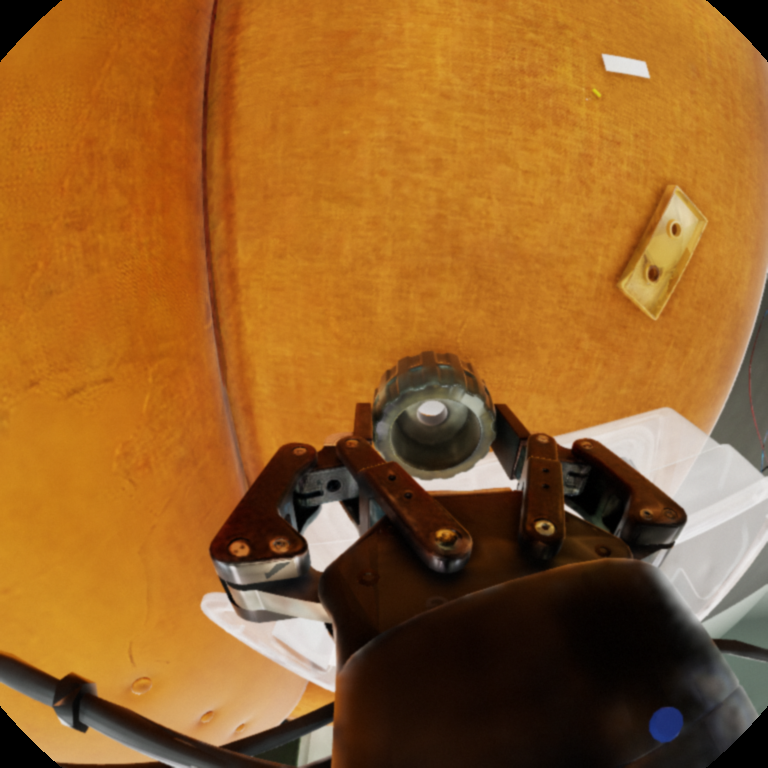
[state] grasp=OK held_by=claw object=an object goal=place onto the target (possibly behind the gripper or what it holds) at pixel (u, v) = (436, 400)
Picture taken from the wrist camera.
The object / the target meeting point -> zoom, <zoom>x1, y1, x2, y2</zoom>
<zoom>340, 310, 540, 510</zoom>
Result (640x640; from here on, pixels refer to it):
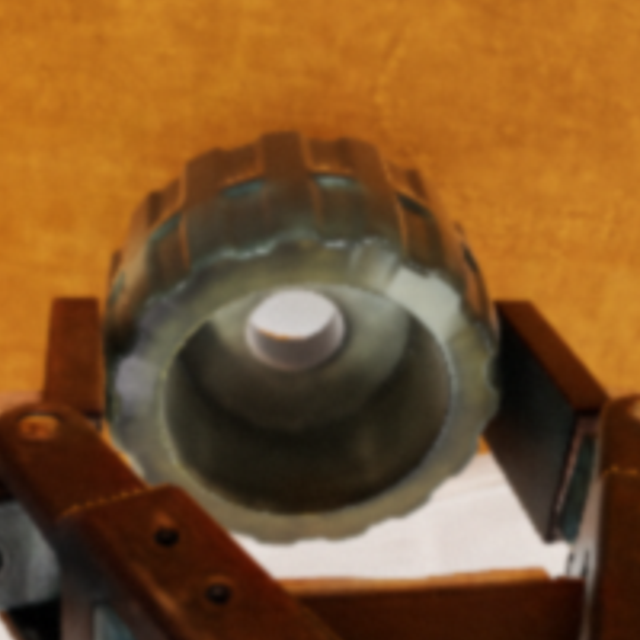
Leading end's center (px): (290, 298)
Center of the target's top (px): (307, 288)
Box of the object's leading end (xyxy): [106, 128, 471, 440]
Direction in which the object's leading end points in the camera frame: [0.04, -0.48, 0.87]
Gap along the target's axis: 6.3 mm
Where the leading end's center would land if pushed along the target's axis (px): (287, 278)
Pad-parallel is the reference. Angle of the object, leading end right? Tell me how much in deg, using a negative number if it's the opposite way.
4
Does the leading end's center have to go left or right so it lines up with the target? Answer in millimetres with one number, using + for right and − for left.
3.0
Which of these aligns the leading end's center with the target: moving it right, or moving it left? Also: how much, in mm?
3.0 mm right
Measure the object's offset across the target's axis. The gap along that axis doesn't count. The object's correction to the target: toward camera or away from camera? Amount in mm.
Away from camera, 2.6 mm.
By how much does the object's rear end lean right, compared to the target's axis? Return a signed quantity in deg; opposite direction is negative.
-1
